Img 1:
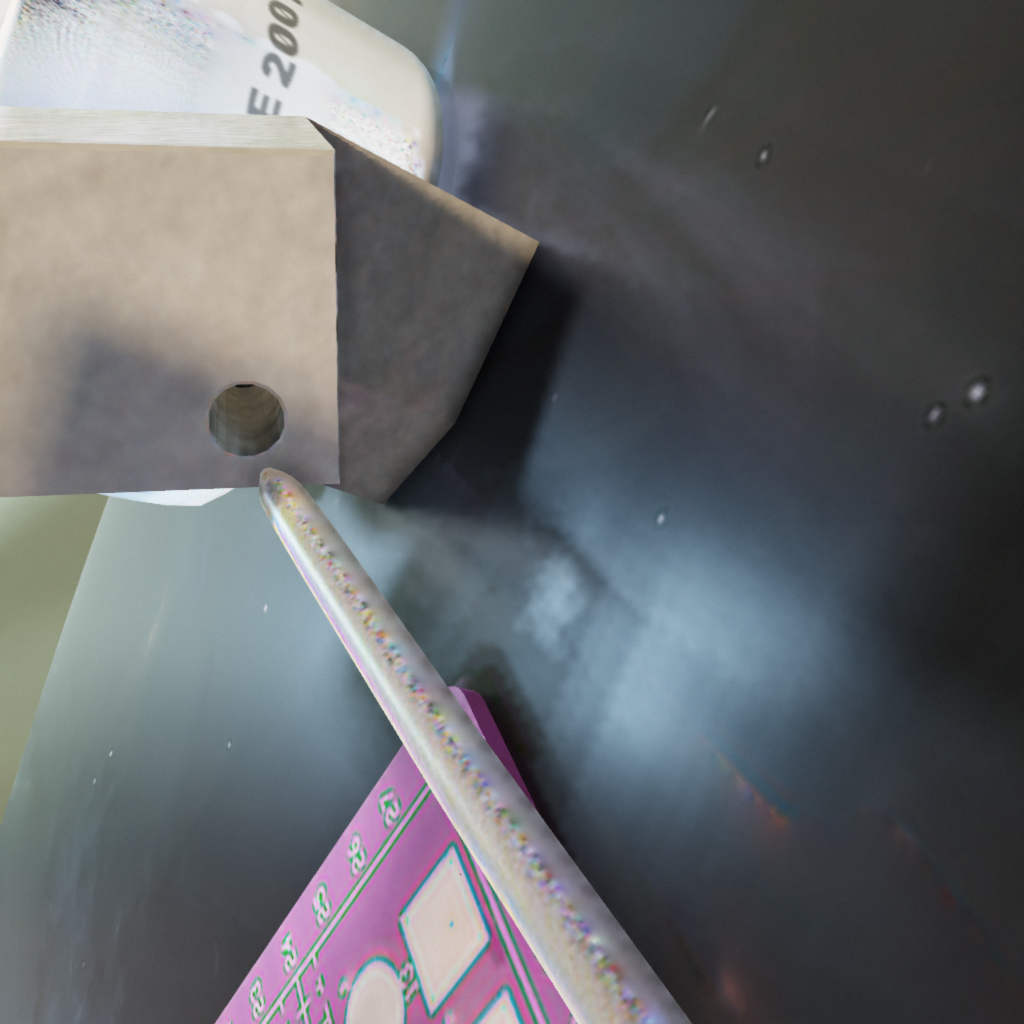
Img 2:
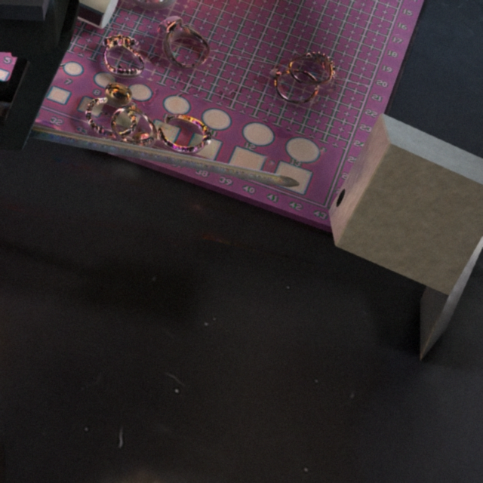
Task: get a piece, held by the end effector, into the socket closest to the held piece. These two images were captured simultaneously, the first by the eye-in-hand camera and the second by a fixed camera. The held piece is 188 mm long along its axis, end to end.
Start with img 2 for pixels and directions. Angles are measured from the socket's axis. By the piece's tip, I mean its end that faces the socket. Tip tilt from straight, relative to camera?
14.6° toward the camera.
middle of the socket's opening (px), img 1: (246, 420)
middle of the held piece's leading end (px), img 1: (266, 472)
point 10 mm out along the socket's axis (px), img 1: (247, 454)
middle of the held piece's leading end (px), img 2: (299, 184)
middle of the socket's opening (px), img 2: (340, 197)
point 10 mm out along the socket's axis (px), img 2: (316, 187)
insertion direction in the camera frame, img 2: [0.90, 0.39, 0.19]
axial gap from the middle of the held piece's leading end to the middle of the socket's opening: 16 mm
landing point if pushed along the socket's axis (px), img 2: (339, 201)
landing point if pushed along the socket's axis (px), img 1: (261, 414)
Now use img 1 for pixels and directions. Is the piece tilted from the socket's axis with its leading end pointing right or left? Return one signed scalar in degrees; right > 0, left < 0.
-15.0
